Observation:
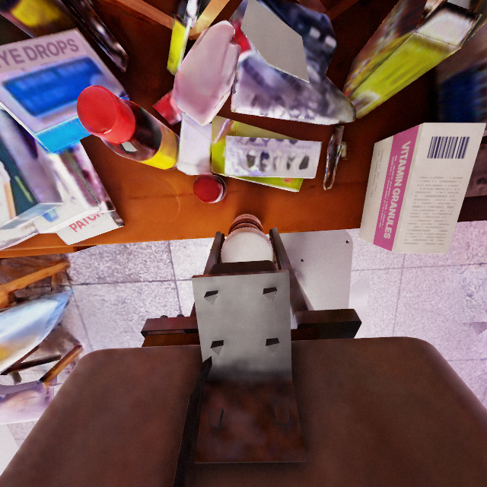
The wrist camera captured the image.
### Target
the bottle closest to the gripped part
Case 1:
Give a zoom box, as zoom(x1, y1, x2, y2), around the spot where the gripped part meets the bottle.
zoom(190, 180, 290, 280)
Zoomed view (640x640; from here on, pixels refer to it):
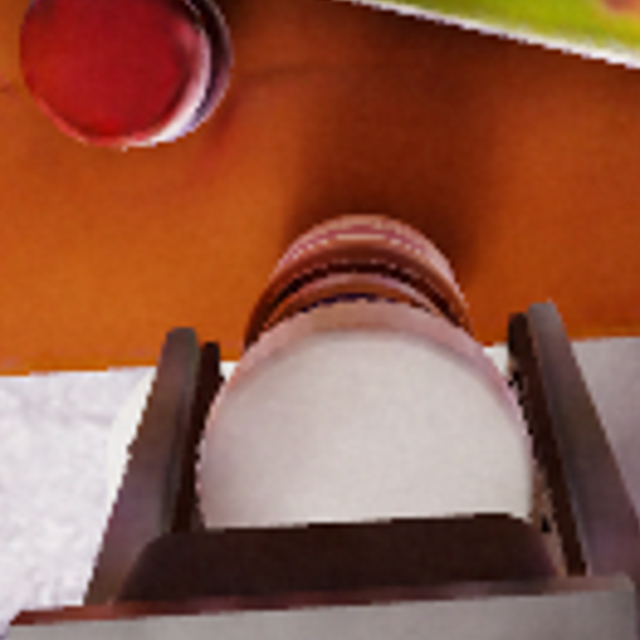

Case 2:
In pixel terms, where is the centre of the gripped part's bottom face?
(365, 454)

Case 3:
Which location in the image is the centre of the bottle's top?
(356, 392)

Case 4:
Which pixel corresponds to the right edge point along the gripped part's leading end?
(525, 455)

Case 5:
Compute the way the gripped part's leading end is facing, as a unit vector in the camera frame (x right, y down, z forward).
[0.02, -0.32, 0.95]

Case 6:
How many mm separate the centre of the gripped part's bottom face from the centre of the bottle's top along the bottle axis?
Unclear from nearly end-on: probably 26 to 44 mm. A side view would settle it.

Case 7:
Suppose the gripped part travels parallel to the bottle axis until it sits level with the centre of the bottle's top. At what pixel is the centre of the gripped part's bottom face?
(368, 393)
